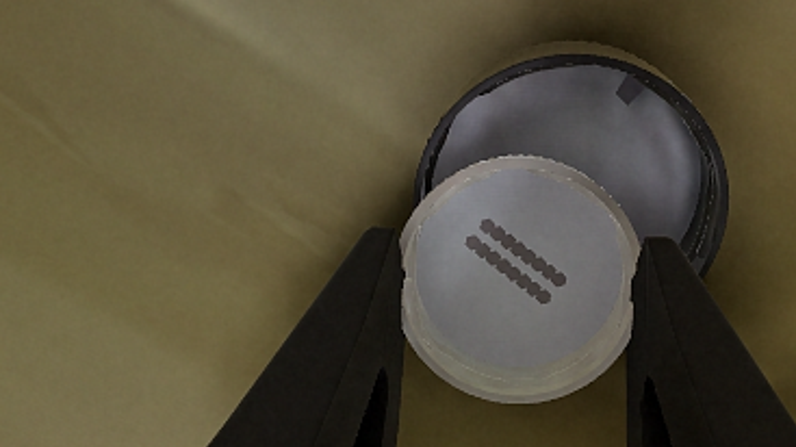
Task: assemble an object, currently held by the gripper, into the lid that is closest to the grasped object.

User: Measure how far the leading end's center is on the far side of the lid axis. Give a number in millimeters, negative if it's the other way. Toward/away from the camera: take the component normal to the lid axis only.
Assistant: 5

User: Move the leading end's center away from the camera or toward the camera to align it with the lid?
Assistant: Toward

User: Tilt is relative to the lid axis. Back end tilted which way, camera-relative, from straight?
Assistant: Toward the camera.

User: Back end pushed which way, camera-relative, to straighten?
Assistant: Away from the camera.

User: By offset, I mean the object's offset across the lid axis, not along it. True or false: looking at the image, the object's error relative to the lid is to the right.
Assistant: False

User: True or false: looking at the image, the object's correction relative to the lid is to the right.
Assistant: True
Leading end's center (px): (518, 266)
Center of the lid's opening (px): (568, 216)
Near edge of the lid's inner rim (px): (569, 62)
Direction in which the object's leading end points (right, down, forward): [0.02, -0.20, 0.98]
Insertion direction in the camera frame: [0.04, -0.44, 0.90]
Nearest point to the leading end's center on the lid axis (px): (570, 229)
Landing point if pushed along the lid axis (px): (519, 252)
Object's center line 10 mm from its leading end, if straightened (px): (516, 303)
